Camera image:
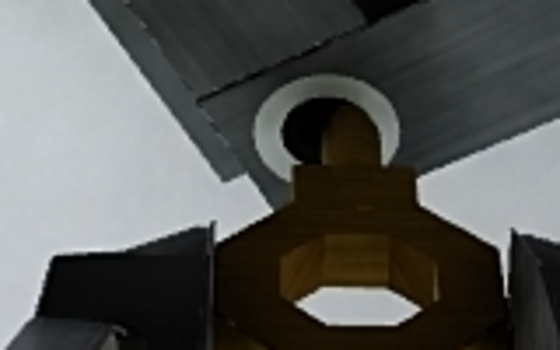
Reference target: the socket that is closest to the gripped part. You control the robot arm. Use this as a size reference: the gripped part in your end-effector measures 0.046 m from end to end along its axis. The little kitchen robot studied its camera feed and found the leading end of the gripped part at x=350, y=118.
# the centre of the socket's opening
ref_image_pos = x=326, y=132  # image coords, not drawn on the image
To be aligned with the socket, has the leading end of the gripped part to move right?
no
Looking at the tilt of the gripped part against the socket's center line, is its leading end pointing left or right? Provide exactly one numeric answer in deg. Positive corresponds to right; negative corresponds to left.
0
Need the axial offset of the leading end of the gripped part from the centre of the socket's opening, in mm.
1.6
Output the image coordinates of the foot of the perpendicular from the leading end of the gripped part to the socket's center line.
x=327, y=142
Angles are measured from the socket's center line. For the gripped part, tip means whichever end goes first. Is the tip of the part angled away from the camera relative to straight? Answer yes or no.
yes
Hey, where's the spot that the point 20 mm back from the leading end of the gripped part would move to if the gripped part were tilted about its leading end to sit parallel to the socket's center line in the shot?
x=355, y=250
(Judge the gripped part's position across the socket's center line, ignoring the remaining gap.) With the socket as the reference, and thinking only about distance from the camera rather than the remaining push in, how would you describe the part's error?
Closer to the camera than the target
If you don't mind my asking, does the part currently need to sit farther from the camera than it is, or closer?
farther
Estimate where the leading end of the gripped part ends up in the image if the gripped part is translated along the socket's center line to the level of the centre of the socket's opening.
x=349, y=108
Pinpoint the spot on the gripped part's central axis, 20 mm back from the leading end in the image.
x=354, y=228
